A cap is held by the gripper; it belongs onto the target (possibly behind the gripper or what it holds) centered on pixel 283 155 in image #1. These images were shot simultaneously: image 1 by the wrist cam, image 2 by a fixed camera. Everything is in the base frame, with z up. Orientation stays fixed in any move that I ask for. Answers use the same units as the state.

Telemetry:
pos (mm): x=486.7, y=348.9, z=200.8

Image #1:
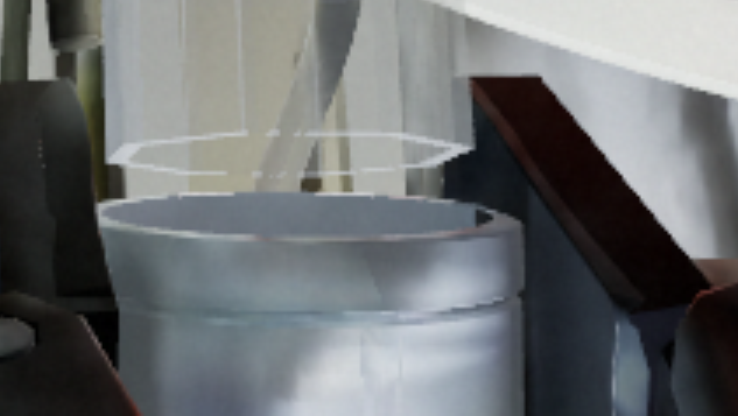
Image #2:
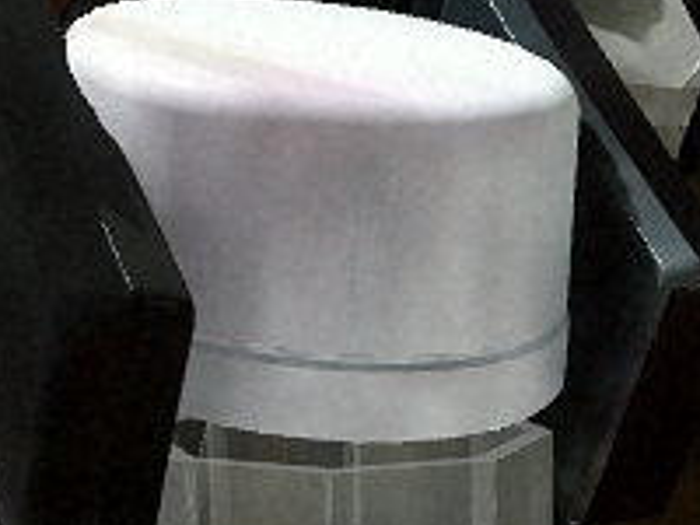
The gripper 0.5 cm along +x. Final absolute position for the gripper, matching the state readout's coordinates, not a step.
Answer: x=491.7, y=348.9, z=200.8
